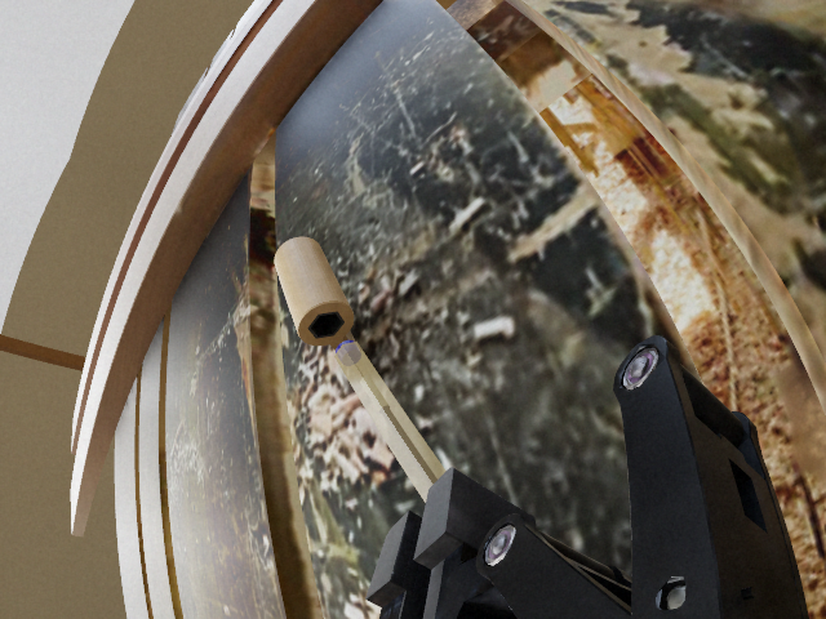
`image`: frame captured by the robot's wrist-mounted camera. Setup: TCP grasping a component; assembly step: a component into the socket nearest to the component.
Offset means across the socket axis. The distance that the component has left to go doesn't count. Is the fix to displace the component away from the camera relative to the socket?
Yes

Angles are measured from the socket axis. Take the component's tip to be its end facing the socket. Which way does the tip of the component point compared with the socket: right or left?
Left

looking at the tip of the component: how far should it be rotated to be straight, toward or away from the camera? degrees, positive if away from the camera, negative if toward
-3.9°

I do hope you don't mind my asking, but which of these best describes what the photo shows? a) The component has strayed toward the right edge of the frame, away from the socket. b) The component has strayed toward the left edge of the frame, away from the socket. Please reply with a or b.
a

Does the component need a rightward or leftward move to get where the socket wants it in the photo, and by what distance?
Leftward, 2.2 mm

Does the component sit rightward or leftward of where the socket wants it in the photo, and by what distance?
Rightward, 2.2 mm
